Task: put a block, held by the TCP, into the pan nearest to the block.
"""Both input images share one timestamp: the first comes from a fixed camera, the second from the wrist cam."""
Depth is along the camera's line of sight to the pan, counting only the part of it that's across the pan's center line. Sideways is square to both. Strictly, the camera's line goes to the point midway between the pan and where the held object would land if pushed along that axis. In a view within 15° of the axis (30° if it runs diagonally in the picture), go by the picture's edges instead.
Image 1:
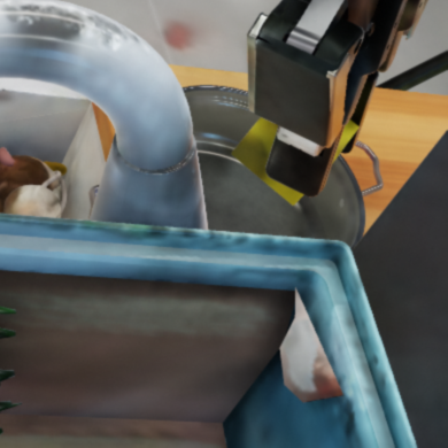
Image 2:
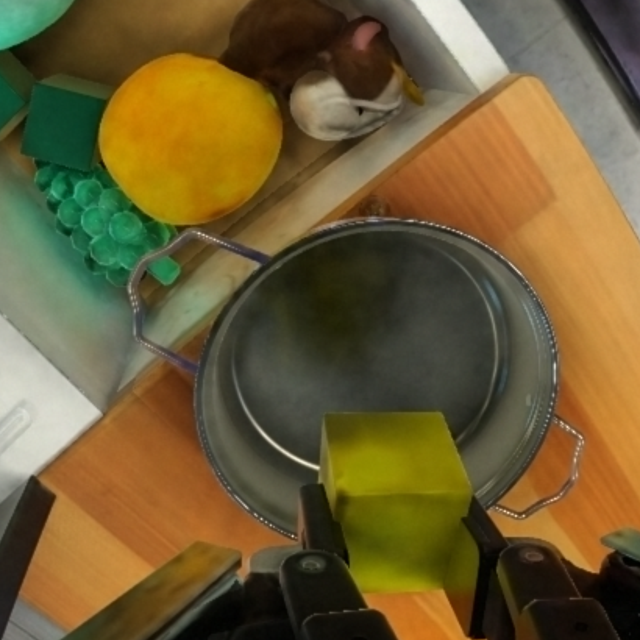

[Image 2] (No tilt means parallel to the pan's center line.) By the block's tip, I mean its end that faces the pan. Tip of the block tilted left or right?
Right
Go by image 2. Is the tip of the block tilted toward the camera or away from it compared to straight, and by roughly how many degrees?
Toward the camera, 7°
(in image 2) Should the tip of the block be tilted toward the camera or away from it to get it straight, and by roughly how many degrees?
Away from the camera, 7°
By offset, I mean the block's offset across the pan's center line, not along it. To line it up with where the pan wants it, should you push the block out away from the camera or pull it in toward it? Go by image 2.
Pull in
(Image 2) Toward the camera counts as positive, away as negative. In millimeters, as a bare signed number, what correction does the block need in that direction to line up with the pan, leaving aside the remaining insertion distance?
4
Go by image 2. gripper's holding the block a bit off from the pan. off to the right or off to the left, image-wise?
to the left
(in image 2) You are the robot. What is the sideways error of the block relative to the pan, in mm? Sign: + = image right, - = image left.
-7 mm
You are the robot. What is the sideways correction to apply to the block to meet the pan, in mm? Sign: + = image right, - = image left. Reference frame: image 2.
+7 mm
